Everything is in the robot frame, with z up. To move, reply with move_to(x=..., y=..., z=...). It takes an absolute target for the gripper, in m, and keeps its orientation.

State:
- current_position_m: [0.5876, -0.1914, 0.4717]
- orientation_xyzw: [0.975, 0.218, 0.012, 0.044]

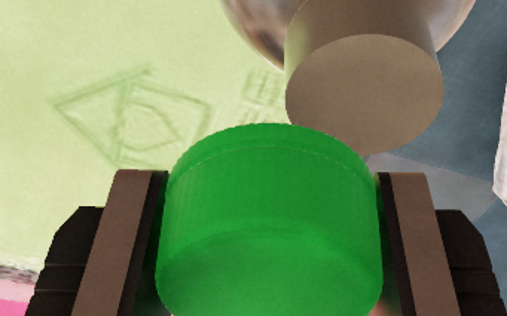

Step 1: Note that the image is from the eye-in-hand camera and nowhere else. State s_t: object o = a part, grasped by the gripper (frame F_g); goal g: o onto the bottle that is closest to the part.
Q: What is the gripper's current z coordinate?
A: 0.4717 m
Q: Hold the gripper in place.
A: move_to(x=0.5876, y=-0.1914, z=0.4717)
